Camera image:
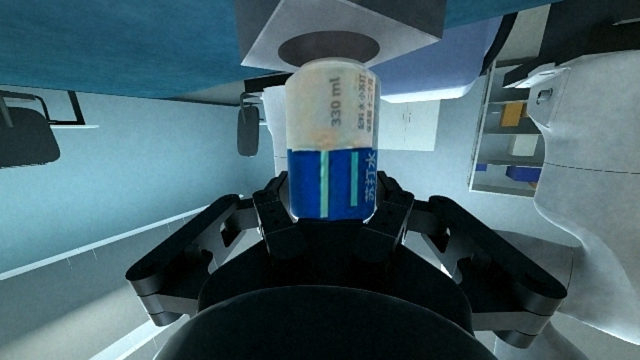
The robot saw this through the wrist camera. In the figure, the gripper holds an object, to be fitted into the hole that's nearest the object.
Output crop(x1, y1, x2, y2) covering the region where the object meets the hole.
crop(140, 0, 450, 310)
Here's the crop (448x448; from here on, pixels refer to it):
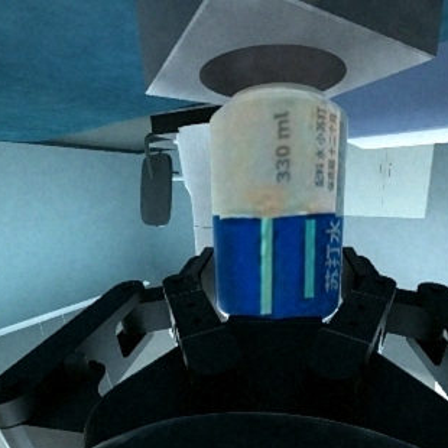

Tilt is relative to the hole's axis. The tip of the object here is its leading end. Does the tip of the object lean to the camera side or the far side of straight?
It leans to the far side, by 5°.

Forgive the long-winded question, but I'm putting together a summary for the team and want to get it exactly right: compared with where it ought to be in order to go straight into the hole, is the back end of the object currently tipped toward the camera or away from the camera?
Toward

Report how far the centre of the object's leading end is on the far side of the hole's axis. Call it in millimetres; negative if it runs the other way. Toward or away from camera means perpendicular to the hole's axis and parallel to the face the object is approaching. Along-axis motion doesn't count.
1.4

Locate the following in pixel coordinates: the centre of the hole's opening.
(272, 79)

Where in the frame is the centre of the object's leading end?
(277, 104)

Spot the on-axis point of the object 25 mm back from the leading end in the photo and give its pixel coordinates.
(277, 158)

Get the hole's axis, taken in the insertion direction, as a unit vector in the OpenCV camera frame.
[-0.02, -0.97, -0.26]

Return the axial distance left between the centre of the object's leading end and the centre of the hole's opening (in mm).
10.3

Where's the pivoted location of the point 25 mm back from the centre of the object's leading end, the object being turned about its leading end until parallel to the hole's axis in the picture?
(278, 159)

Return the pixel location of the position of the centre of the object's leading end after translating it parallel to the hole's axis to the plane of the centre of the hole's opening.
(277, 80)
